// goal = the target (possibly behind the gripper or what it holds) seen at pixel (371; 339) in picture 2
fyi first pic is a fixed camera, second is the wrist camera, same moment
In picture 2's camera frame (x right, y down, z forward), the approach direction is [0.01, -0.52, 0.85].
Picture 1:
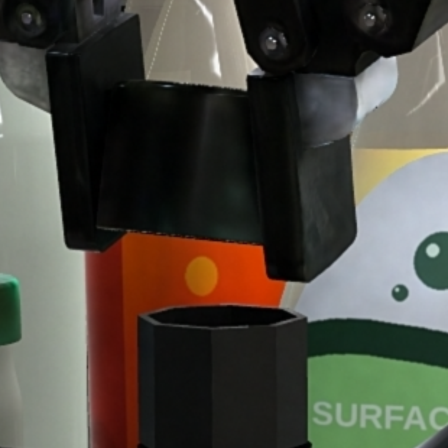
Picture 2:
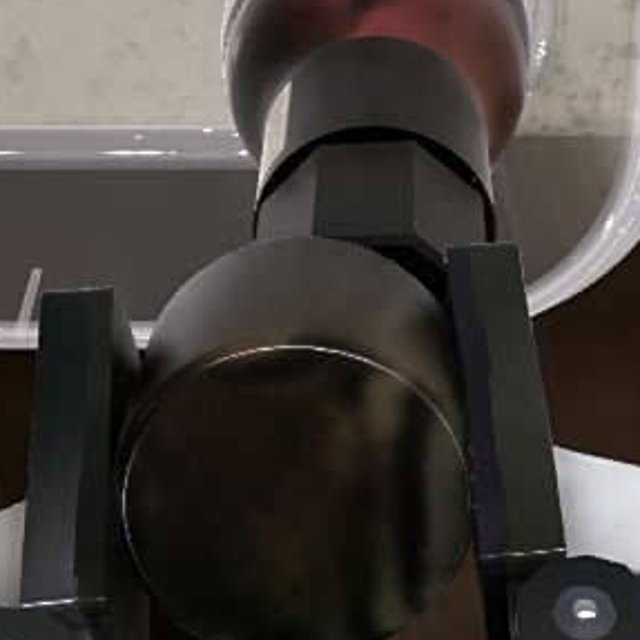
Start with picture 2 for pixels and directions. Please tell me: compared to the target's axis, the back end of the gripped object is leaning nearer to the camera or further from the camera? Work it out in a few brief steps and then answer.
If it were straight, the gripped object would be seen about 36° from end-on
It's seen about 26° from end-on
Its back end leans 36 - 26 = 10° nearer to the camera, so its leading end points further from the camera
=> Nearer
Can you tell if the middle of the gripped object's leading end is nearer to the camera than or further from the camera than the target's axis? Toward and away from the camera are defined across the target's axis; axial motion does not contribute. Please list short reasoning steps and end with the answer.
Picture 2: leading end at (303, 388), target at (371, 339)
Picture 1: leading end at (194, 239), target at (222, 316)
Let g be the gap along the axis, d the offset away from picture 2's camera, and s the offset to the right in picture 2
s ≈ -7.0 mm
In picture 2 it looks 5.3 mm out along the axis: 0.56 g + 0.83 d + 0.03 s = 5.3
In picture 1 it looks 13.2 mm out along the axis: 0.99 g - 0.12 d - 0.09 s = 13.2
Solving: g = 12.5 mm, d = -1.8 mm
=> Nearer
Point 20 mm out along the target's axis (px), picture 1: (221, 199)
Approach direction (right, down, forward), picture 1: [0.00, 0.99, 0.15]
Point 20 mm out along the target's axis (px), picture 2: (368, 449)
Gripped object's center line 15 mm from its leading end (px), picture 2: (300, 456)
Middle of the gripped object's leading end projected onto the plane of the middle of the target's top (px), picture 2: (309, 323)
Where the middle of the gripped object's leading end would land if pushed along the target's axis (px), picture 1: (195, 311)
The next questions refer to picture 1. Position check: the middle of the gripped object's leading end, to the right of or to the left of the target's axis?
Left
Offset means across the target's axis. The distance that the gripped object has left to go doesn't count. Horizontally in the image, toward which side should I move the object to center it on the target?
The right.
